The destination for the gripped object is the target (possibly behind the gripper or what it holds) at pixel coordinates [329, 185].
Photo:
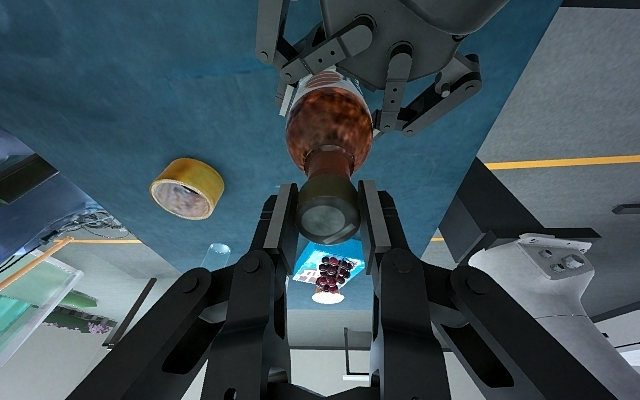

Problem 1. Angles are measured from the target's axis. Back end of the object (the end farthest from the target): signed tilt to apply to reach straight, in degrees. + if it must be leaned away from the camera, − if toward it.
10°
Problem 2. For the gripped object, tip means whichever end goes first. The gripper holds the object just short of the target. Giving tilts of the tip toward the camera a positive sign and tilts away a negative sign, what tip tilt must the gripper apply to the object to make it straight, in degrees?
+10°
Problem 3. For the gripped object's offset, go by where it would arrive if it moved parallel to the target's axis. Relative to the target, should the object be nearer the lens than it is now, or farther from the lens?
Farther
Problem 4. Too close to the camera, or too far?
Too close.
